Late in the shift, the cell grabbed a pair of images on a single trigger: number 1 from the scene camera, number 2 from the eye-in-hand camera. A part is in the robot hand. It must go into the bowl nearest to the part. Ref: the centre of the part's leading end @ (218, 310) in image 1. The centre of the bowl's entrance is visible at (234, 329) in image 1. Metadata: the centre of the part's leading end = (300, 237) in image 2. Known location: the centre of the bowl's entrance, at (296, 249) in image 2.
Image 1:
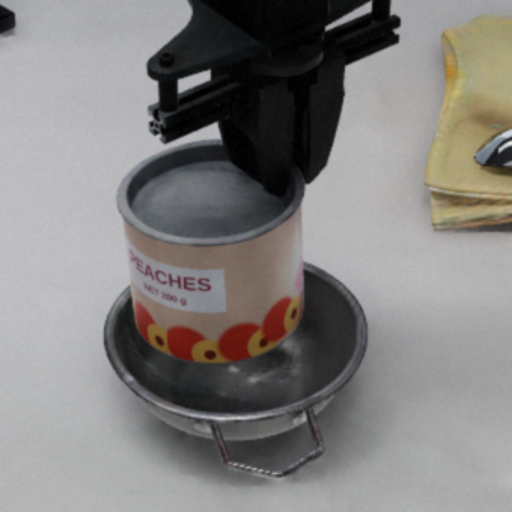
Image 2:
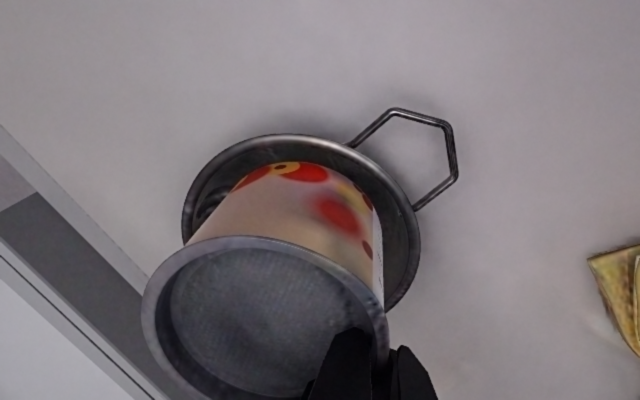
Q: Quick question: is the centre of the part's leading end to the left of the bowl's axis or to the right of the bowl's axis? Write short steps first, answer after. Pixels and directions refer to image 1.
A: Leading end at (218, 310), bowl at (234, 329)
Gap along the axis ≈ 3.6 mm
Pushed straight in, it lands at (218, 317)
Its miss has a component of 15.8 px to the left
Scale that way ≈ 2.66 px/mm
Offset = 15.8 / 2.66 = 5.9 mm
Answer: left
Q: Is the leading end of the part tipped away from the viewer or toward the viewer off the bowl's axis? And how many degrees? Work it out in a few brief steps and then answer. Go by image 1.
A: Leading end at (218, 310)
50 mm back along its center line: (211, 201)
If it were straight, that would be at (217, 203)
The difference has a component of 2.3 px away from the viewer
At about 1.67 px/mm, that's 2.3 / 1.67 = 1.4 mm
Its rear end leans asin(1.4 / 50) = 2° that way, so its leading end points toward the viewer
Answer: toward, 2°
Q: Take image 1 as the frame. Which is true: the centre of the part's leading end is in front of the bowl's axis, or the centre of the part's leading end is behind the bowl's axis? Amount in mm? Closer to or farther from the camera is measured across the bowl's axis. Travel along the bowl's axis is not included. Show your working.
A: Image 1: leading end at (218, 310), bowl at (234, 329)
Image 2: leading end at (300, 237), bowl at (296, 249)
Let g be the gap along the axis, d the offset away from image 1's camera, and s the offset to the right in image 1
s ≈ -5.9 mm
In image 1 it looks 7.2 mm out along the axis: 0.76 g + 0.65 d = 7.2
In image 2 it looks -5.0 mm out along the axis: 0.61 g - 0.62 d + 0.5 s = -5.0
Solving: g = 3.6 mm, d = 6.9 mm
Answer: behind, 6.9 mm
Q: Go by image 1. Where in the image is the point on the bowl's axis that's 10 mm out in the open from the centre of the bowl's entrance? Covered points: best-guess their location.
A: (234, 309)
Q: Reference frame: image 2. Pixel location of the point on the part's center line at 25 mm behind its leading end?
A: (286, 275)
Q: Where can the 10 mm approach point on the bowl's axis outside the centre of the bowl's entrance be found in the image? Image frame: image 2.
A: (292, 264)
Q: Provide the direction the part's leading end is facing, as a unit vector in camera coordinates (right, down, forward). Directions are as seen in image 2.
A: [0.13, -0.43, 0.89]
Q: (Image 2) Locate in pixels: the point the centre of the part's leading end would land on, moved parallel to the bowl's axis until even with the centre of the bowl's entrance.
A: (301, 232)
